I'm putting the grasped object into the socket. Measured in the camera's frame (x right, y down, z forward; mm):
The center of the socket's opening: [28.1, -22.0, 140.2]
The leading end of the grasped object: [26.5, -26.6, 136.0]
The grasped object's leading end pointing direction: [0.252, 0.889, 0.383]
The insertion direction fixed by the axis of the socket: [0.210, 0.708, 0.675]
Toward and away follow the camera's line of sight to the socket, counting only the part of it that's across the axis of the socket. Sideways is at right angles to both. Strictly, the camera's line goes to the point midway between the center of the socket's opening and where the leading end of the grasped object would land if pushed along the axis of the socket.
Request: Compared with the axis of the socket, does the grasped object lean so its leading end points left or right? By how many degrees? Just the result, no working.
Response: Right, 5°

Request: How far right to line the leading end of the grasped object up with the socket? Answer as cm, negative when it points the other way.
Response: +0.02

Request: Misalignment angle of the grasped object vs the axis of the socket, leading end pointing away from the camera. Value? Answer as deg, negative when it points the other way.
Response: -19

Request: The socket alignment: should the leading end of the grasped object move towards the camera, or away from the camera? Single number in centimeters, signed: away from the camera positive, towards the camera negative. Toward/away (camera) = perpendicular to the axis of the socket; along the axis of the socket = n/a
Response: -0.01
